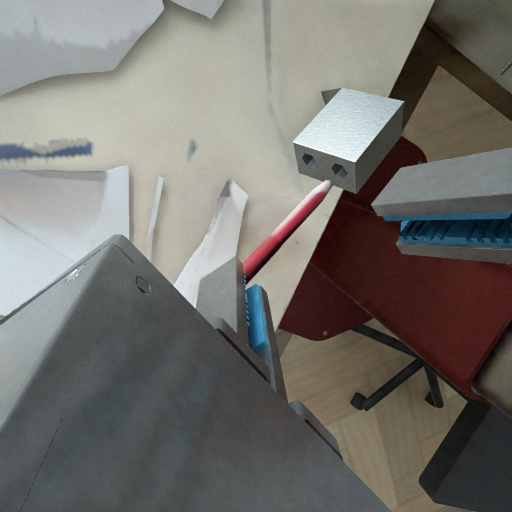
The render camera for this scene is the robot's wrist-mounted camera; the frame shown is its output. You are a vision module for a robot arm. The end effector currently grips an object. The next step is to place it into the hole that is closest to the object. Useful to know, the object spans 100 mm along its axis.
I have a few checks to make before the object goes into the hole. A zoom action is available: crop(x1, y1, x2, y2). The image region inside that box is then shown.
crop(270, 140, 370, 240)
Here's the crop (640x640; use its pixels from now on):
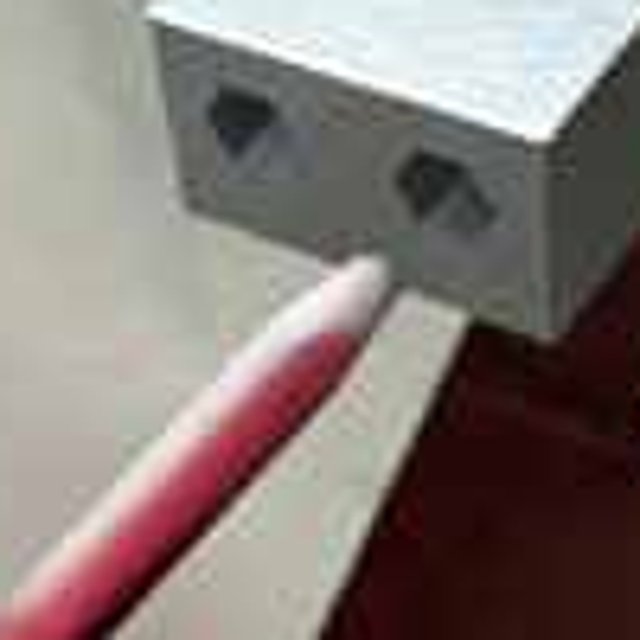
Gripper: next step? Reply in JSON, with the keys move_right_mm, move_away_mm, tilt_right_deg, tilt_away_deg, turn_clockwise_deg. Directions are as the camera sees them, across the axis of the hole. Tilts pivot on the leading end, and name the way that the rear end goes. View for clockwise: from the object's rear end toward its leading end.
{"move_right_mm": -0.3, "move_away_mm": 0.2, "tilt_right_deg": 3, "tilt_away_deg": -2, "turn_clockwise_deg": 0}
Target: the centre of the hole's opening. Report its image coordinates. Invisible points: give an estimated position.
(443, 196)
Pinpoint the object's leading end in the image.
(394, 261)
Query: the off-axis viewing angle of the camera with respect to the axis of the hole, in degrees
53 degrees
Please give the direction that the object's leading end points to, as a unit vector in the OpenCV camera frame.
[0.65, -0.69, 0.31]
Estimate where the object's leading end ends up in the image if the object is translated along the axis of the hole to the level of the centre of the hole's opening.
(446, 197)
